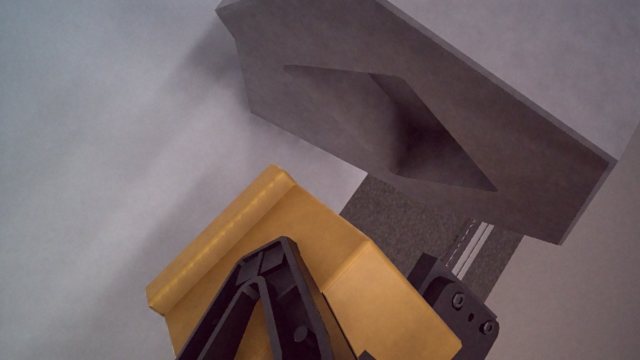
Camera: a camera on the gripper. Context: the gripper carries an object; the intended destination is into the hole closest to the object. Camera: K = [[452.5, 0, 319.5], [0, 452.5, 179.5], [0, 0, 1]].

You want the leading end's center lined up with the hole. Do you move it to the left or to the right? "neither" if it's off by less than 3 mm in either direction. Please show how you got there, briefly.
Leading end at (369, 253), hole at (390, 132)
Gap along the axis ≈ 30.6 mm
Pushed straight in, it lands at (429, 154)
Its miss has a component of 44.9 px to the right
Scale that way ≈ 3.8 px/mm
Offset = 44.9 / 3.8 = 11.8 mm
=> left
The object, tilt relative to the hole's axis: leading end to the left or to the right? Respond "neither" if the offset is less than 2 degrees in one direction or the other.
right
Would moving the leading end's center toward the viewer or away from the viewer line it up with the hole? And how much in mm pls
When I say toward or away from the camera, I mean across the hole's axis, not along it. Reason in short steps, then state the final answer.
Leading end at (369, 253), hole at (390, 132)
Gap along the axis ≈ 30.6 mm
Pushed straight in, it lands at (429, 154)
Its miss has a component of 1.0 px toward the viewer
Scale that way ≈ 1.28 px/mm
Offset = 1.0 / 1.28 = 0.8 mm
=> away, 0.8 mm
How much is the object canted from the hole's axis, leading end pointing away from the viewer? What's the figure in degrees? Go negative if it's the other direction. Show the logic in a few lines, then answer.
If it were straight, the object would be seen about 85° from end-on
It's seen about 86° from end-on
Its tail end leans 86 - 85 = 1° away from the viewer, so its leading end points toward the viewer
=> -1
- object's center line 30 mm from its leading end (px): (284, 343)
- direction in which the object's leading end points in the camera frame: [0.70, -0.71, 0.12]
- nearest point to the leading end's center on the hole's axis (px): (329, 228)
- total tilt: 12 degrees
